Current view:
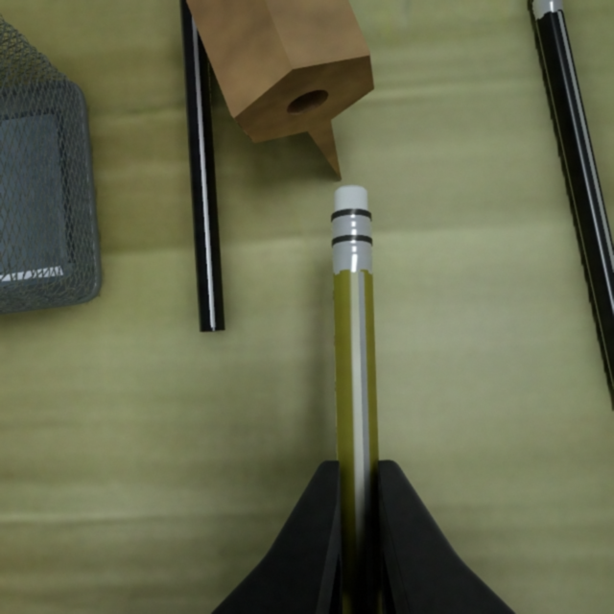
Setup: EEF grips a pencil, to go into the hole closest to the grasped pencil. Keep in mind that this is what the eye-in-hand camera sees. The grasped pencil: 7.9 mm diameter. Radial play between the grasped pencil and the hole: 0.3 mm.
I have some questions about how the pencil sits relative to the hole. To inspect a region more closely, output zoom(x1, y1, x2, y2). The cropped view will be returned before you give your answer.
zoom(160, 10, 520, 370)
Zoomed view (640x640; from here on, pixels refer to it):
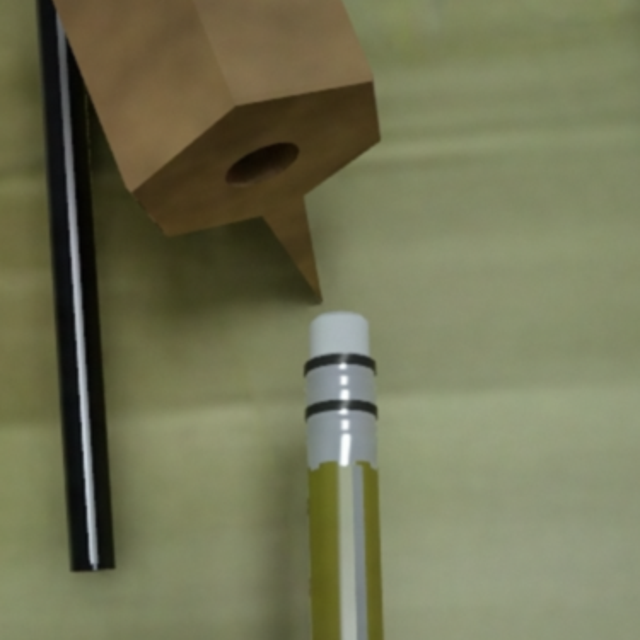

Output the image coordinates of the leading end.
(338, 320)

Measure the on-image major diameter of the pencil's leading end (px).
59 px

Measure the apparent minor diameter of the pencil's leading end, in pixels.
22 px

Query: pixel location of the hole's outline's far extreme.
(268, 179)

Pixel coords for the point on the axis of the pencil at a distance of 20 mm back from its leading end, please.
(343, 495)

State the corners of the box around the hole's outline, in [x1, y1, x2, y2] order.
[225, 142, 298, 187]

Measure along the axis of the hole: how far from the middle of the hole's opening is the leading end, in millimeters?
17.8 mm

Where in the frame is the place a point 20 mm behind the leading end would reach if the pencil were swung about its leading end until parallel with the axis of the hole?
(406, 485)

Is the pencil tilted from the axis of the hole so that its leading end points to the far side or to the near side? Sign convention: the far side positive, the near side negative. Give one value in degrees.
8.7

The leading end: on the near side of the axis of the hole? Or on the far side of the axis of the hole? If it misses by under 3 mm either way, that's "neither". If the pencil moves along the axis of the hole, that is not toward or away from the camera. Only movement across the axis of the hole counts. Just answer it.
far side
